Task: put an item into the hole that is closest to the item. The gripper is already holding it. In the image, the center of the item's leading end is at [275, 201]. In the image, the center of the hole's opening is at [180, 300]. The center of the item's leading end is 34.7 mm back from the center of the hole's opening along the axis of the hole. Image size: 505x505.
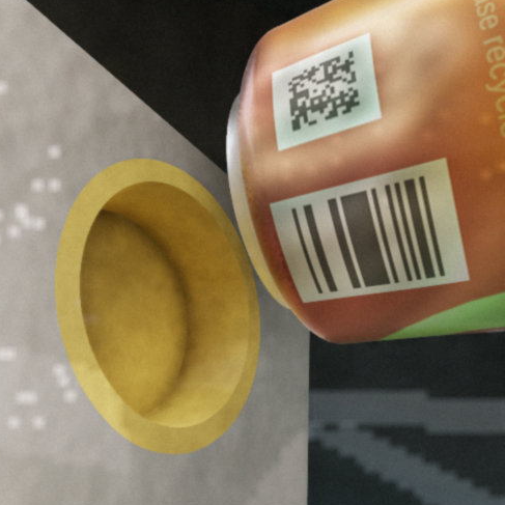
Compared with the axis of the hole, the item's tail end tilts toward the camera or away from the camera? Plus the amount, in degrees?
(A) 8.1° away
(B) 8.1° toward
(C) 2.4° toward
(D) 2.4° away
A
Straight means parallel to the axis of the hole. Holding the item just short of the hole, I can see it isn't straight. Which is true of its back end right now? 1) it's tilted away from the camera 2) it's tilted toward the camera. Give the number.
1
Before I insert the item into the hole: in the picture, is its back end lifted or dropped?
Dropped
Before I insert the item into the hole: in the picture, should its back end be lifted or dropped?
Lifted
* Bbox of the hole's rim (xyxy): [79, 181, 249, 427]
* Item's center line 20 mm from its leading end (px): [369, 176]
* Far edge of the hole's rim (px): [243, 277]
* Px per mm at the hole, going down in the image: 3.6
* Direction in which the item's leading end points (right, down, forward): [-0.83, 0.15, 0.54]
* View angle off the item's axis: 71.3°
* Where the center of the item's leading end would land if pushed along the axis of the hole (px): [164, 238]
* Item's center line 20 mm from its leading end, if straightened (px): [365, 171]
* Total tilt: 8.6°
